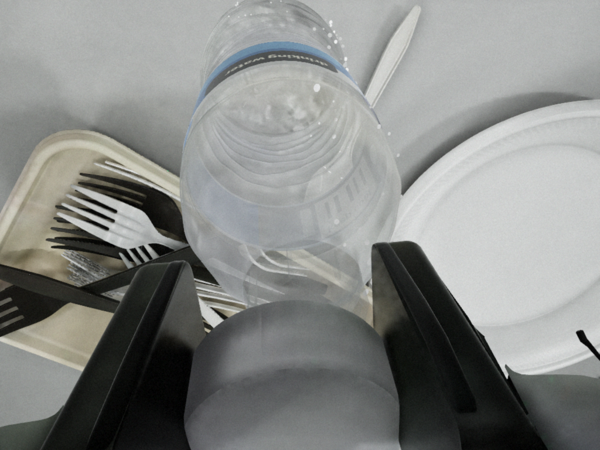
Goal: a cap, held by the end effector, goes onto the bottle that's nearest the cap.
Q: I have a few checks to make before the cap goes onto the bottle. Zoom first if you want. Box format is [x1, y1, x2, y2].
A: [110, 80, 480, 450]
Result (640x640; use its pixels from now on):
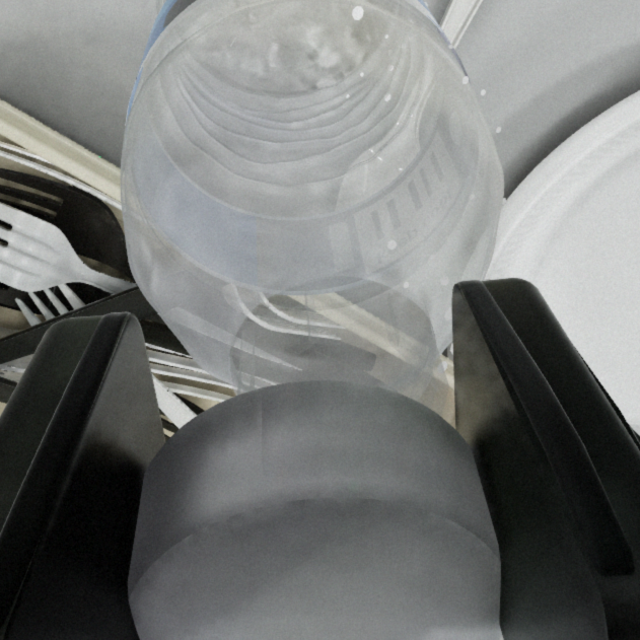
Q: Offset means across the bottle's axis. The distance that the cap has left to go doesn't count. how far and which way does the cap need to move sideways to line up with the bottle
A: 4 mm right
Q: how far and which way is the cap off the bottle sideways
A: 4 mm left
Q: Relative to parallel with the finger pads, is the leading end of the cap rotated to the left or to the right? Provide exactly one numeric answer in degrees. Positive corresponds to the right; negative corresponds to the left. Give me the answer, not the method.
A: -1
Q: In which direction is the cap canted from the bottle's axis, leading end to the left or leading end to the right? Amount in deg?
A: 0 deg
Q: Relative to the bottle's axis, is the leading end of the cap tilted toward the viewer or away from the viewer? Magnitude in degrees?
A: 0 deg
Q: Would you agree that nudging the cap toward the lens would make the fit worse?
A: Yes
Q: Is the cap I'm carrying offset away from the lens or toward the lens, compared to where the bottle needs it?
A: It's offset toward the lens.
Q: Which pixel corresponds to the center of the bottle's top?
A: x=340, y=415
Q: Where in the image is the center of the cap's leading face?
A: x=311, y=502
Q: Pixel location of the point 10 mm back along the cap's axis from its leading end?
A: x=319, y=607
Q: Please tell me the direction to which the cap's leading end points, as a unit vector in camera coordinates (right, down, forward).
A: [-0.08, -0.55, 0.83]
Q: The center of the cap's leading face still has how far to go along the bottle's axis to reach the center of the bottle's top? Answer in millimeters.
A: 18 mm
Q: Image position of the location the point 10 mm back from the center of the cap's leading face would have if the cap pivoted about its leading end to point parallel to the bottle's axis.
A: x=320, y=606
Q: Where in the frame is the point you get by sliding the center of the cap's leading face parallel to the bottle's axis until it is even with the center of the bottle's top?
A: x=299, y=367
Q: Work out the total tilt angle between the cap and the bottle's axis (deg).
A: 1 deg
